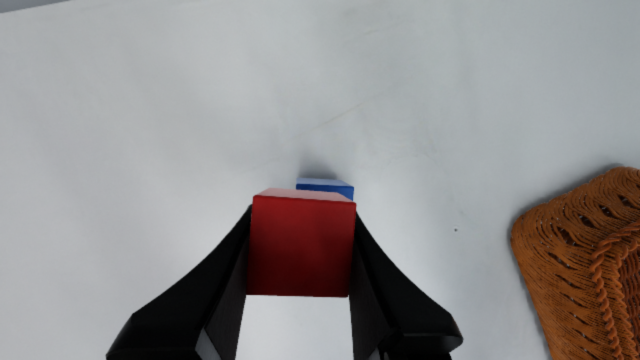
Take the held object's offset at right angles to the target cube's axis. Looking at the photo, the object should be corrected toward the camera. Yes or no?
No

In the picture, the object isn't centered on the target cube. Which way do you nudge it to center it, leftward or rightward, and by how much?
Rightward, 18.1 mm

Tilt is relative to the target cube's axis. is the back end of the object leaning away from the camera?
no
